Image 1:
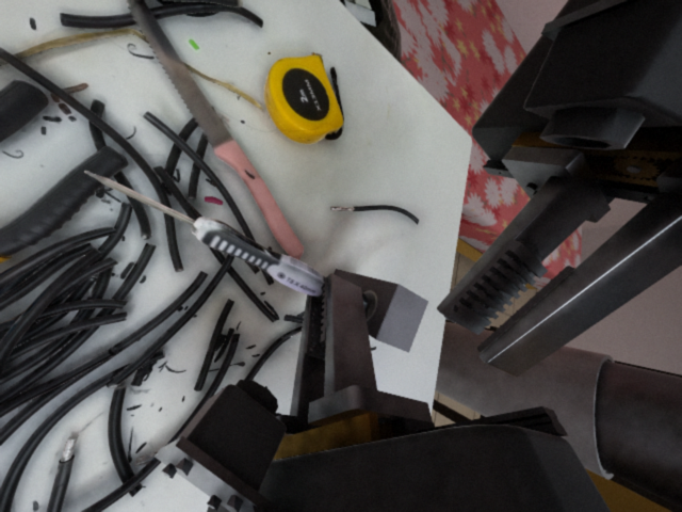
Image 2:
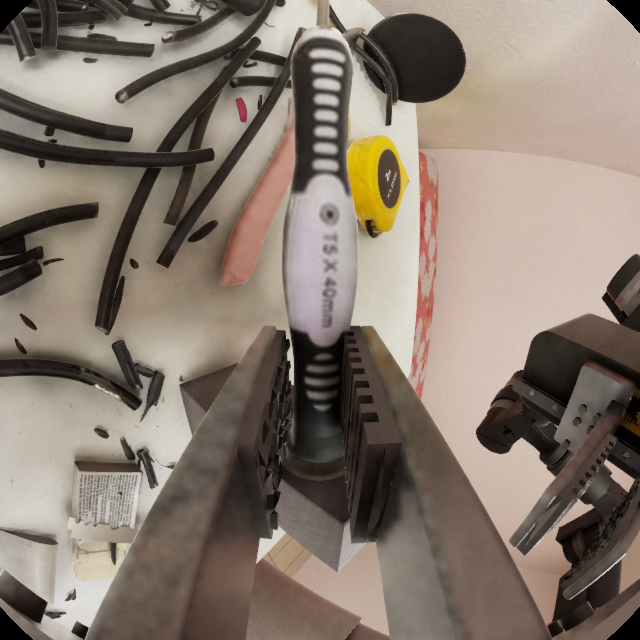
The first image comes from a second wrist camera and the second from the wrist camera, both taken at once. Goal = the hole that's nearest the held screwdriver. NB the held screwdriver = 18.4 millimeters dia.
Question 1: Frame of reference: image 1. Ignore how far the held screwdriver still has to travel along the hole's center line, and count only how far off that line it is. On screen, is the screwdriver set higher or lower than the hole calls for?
lower

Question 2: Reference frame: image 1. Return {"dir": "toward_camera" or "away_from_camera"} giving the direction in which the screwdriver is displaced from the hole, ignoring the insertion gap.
{"dir": "toward_camera"}

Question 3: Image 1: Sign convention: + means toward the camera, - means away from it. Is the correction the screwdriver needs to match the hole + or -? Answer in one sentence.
The correction is -.
